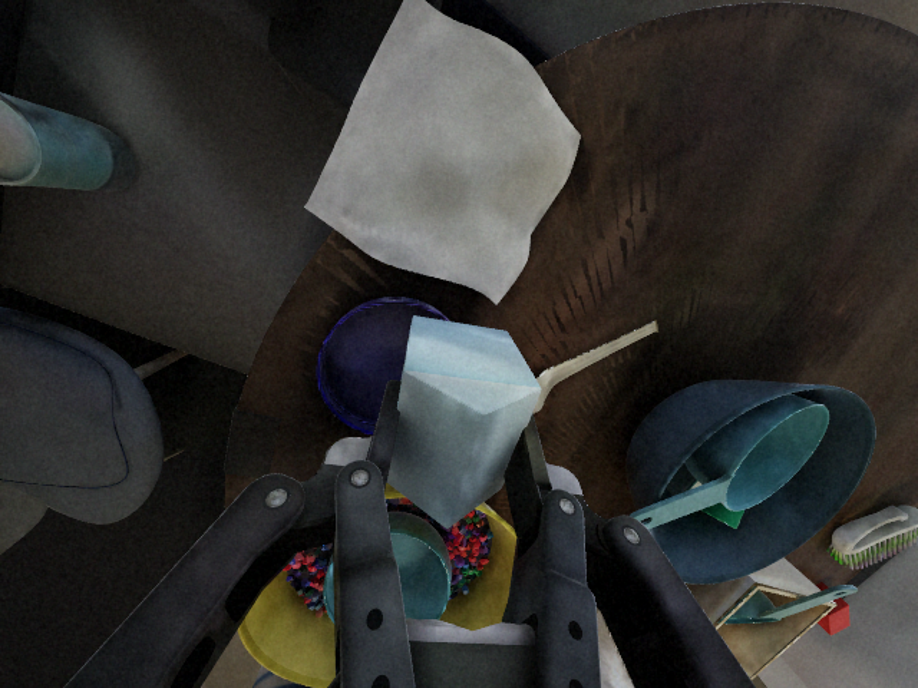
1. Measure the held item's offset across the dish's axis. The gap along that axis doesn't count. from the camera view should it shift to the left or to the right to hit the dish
to the left
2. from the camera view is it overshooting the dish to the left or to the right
to the right
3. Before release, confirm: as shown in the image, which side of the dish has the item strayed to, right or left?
Right
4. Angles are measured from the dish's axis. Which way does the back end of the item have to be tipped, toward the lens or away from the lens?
Toward the lens
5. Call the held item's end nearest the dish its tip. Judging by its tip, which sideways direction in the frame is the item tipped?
Right
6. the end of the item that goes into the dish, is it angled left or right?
right
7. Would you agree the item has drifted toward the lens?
Yes
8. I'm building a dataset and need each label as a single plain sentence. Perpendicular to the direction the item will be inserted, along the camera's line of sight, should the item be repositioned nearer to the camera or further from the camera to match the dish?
It should be repositioned further from the camera.
